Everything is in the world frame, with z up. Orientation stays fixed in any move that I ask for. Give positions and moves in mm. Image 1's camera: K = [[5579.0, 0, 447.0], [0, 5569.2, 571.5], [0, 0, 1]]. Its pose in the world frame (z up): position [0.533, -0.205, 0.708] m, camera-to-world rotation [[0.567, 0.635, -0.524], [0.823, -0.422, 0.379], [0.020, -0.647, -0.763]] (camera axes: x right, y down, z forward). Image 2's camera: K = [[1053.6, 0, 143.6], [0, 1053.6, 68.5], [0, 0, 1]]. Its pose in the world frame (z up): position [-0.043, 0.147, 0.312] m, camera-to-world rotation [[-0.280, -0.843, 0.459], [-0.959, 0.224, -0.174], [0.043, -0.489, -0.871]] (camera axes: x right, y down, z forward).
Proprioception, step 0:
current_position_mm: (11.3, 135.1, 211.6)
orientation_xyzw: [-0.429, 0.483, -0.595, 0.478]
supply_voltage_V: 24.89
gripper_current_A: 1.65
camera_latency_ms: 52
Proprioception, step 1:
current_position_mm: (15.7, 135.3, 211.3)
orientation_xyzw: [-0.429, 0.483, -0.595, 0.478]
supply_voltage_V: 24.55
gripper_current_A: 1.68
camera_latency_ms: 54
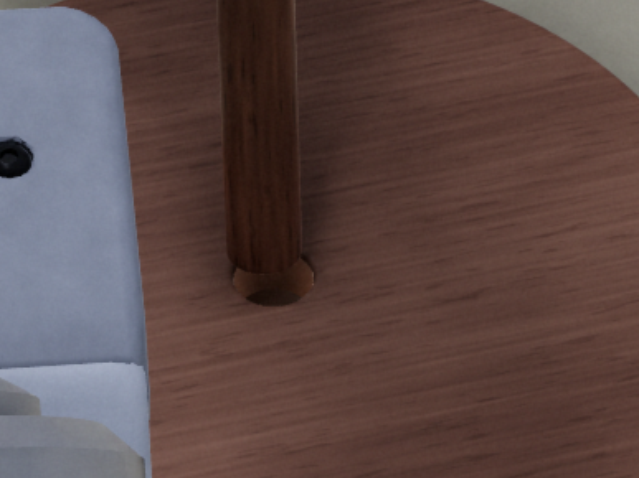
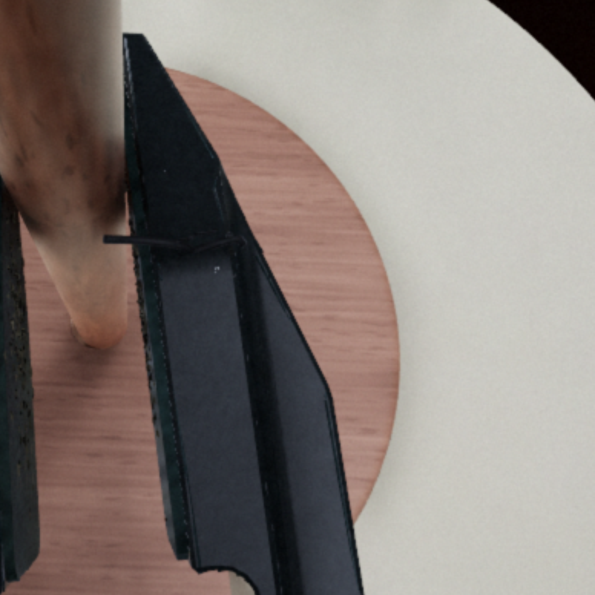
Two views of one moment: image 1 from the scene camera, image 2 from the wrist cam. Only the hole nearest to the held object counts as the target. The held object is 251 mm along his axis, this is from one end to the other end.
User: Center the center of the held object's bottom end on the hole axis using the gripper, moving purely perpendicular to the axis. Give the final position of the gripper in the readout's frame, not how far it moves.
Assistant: (17.3, 136.0, 211.3)
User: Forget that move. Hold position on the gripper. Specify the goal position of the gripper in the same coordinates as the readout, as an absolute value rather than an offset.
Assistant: (15.7, 135.3, 211.3)
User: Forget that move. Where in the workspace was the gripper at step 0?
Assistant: (11.3, 135.1, 211.6)
